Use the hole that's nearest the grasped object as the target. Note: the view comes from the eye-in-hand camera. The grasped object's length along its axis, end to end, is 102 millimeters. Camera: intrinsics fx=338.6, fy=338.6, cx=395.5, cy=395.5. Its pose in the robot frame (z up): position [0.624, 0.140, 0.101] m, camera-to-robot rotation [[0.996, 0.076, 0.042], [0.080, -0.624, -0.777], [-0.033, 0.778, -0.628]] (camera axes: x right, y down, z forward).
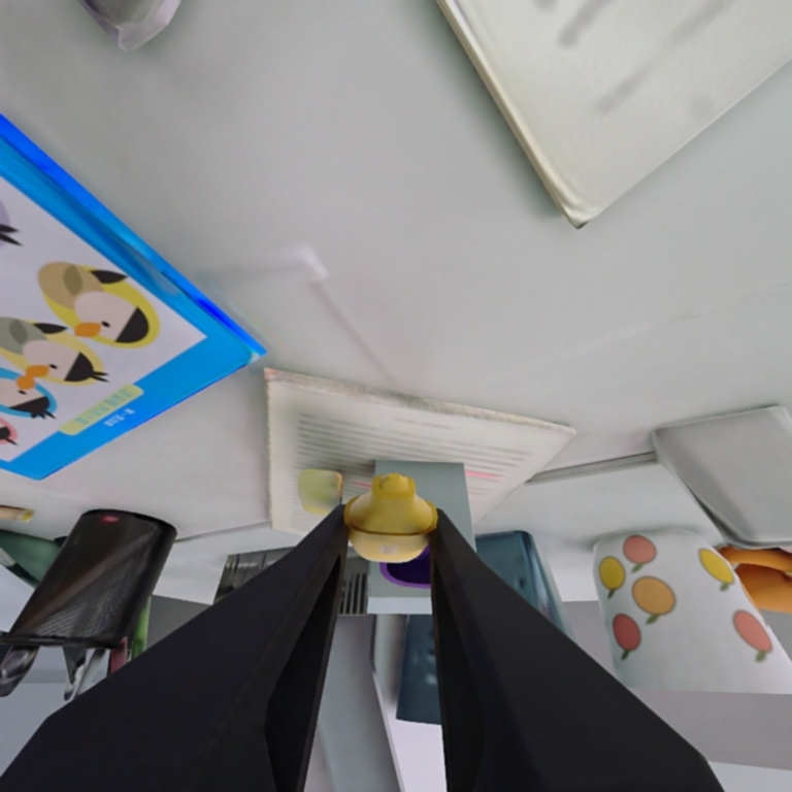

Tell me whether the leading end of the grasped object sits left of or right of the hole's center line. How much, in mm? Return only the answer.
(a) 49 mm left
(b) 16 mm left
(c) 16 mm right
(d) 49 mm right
b

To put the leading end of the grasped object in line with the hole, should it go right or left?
right

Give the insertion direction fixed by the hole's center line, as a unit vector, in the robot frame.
[0.00, -1.00, 0.00]

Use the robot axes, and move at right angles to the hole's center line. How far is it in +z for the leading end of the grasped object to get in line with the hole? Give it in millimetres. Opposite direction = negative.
3

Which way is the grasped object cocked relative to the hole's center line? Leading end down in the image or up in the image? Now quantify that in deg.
7.7° up

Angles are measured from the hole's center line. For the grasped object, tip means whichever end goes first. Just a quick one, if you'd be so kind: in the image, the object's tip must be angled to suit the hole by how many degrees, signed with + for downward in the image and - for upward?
+7.7°

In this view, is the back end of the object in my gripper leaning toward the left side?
Yes

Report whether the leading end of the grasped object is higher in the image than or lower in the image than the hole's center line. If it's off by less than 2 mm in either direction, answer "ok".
higher

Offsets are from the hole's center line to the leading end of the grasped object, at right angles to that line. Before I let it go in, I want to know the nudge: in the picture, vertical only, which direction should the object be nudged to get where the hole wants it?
Down

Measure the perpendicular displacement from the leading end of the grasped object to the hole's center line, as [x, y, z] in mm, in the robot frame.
[16.5, 0.0, 3.0]

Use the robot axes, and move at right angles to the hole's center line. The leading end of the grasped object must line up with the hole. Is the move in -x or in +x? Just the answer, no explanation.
+x

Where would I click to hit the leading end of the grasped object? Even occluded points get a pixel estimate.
(387,548)

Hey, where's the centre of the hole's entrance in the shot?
(421,562)

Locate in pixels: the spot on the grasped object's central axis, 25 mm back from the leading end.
(388,539)

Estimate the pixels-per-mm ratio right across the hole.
2.2

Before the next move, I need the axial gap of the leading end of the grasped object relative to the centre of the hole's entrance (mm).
9

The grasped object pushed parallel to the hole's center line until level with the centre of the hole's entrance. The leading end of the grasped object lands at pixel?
(386,553)
